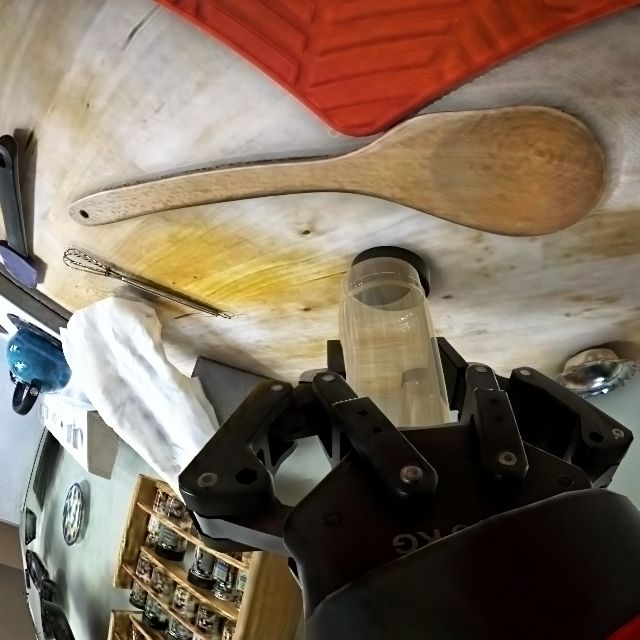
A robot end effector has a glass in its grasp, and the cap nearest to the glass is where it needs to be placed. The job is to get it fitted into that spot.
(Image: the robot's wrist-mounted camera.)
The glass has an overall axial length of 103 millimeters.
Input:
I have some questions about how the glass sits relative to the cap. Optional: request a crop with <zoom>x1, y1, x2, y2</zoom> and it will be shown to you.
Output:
<zoom>230, 190, 540, 500</zoom>
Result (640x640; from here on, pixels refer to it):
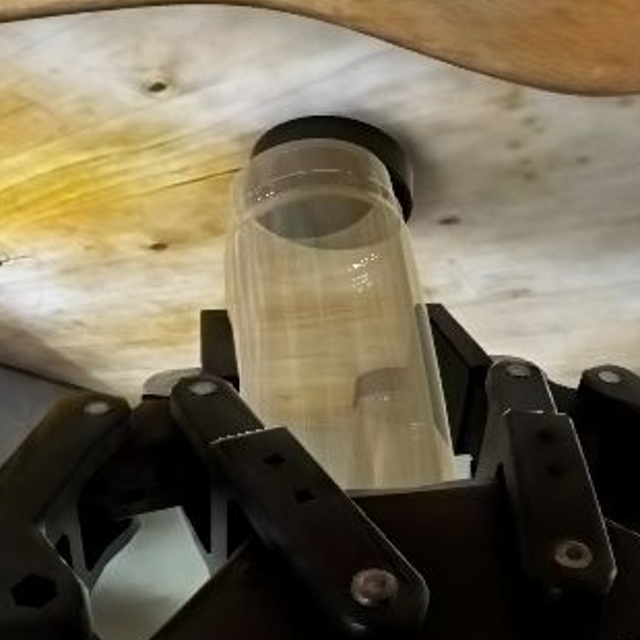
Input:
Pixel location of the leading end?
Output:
(309, 196)
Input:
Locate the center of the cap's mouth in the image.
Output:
(327, 203)
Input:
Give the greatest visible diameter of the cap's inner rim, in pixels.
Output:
162 px
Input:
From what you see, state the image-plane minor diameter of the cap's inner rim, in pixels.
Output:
97 px
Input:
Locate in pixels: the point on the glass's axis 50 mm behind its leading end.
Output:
(332, 364)
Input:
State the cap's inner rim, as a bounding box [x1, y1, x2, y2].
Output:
[247, 150, 408, 248]
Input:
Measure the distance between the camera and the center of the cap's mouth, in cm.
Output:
19.7 cm
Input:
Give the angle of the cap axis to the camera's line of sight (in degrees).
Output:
53.6°
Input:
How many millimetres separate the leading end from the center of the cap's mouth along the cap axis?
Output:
6.1 mm
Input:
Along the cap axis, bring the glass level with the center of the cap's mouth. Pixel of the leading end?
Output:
(311, 178)
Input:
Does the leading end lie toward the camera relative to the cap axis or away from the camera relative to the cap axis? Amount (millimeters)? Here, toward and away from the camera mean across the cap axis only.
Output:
Toward, 11.0 mm
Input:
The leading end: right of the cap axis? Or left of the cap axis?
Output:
Left
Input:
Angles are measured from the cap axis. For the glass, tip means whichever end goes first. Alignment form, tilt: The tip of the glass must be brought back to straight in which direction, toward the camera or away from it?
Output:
The tip must be brought back 3.1° toward the camera.
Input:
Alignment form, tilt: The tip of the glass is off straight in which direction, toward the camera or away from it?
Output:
The tip is off straight by 3.1° away from the camera.
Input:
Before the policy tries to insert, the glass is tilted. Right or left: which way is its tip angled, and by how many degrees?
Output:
Left, 11.7 degrees
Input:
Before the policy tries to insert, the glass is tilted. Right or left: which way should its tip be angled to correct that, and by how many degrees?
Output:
Right, 11.7 degrees
